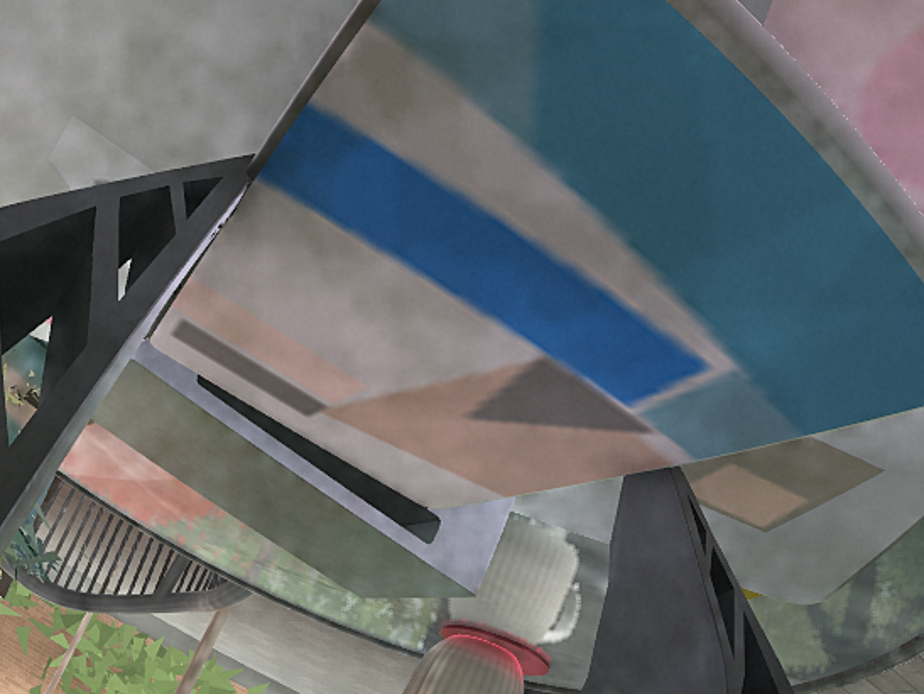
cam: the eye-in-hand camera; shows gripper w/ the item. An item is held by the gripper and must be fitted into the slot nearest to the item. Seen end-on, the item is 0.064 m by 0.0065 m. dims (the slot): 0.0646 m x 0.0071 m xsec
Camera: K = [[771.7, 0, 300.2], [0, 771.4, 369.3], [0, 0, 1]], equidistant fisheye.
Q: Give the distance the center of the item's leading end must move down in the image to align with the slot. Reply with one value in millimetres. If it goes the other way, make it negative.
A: +8.9

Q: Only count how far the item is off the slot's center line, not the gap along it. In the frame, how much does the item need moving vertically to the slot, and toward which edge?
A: 8.9 mm, toward the bottom edge

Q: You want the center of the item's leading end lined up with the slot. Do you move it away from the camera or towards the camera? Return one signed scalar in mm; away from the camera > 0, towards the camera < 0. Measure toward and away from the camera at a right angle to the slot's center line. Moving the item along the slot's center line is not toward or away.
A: +12.8

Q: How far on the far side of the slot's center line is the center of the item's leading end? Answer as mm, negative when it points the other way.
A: -12.8

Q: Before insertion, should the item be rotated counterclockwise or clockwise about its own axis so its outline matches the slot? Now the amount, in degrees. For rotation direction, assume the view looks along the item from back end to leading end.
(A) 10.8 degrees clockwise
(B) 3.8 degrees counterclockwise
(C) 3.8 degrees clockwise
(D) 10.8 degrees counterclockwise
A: C

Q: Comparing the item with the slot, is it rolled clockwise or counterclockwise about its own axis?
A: counterclockwise

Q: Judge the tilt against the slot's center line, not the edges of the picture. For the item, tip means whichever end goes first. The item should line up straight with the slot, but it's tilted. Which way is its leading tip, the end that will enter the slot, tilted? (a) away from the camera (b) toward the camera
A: a

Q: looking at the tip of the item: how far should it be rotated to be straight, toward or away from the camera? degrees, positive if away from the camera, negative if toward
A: -4.8°

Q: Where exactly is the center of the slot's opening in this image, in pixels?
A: [326, 455]

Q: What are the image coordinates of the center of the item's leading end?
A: [299, 417]

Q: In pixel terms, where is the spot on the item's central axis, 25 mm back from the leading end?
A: [357, 387]

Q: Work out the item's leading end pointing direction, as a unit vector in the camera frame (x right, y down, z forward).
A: [-0.36, 0.24, 0.90]

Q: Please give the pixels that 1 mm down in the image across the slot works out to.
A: 4.7

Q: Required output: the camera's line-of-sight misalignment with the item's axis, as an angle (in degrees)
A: 23.7

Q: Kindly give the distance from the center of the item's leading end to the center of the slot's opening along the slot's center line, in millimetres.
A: 18.9

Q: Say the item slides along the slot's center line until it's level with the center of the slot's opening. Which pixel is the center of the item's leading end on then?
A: [259, 436]

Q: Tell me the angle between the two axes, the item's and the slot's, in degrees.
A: 4.8
